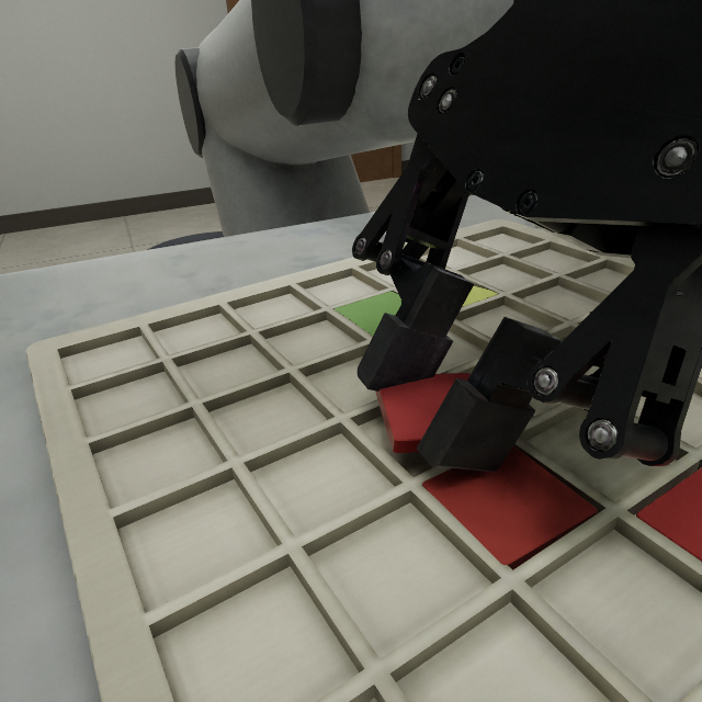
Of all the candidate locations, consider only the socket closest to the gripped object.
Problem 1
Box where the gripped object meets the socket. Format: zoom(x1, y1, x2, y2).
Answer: zoom(290, 290, 570, 570)
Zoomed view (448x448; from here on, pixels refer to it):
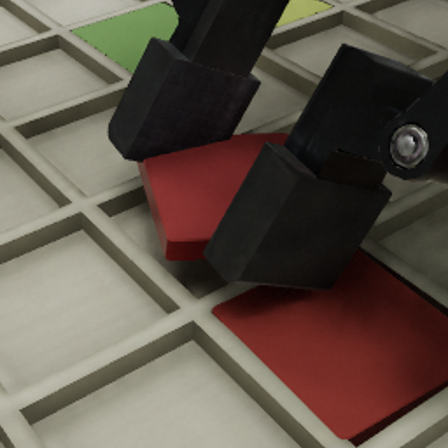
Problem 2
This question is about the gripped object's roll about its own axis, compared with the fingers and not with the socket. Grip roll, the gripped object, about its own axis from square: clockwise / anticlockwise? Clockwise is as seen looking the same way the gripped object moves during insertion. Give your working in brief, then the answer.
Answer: Across its bottom, its midline runs from (149, 204) to (310, 197)
Square in the fingers, that would run from (157, 220) to (299, 183)
So it's rolled about 17° clockwise
Answer: clockwise
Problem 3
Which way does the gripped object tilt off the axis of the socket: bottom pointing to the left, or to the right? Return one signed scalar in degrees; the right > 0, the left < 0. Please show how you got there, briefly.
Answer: Bottom at (230, 201)
10 mm back along its center line: (239, 147)
If it were straight, that would be at (233, 146)
The difference has a component of 6.6 px to the right
At about 6.83 px/mm, that's 6.6 / 6.83 = 1.0 mm
Its rear end leans asin(1.0 / 10) = 6° that way, so its bottom points to the left
Answer: -6
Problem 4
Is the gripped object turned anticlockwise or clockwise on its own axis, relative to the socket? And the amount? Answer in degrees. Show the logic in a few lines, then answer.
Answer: Across its bottom, its midline runs from (149, 204) to (310, 197)
Matched to the socket, that would run from (163, 226) to (292, 177)
So it's rolled about 25° clockwise
Answer: clockwise, 25°
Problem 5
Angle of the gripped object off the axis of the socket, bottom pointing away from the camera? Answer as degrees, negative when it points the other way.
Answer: 0
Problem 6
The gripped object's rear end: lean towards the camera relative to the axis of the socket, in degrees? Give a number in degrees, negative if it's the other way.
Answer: 0
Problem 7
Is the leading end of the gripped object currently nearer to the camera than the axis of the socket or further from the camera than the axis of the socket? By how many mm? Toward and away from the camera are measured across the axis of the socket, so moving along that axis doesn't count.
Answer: nearer, 0.1 mm
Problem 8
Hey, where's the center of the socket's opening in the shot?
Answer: (212, 217)
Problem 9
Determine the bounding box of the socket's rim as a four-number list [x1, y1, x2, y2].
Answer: [95, 150, 337, 300]
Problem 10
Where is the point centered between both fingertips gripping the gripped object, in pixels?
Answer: (212, 196)
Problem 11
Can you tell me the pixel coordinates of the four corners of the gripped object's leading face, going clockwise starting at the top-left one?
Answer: (134, 156), (284, 151), (340, 252), (165, 261)
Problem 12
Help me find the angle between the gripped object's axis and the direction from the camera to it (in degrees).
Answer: 53°
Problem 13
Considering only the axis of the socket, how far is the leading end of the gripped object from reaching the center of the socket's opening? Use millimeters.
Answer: 3.4 mm
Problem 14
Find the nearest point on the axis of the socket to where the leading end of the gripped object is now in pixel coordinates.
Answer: (213, 199)
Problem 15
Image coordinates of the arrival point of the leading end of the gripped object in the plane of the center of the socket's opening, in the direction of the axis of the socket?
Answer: (230, 218)
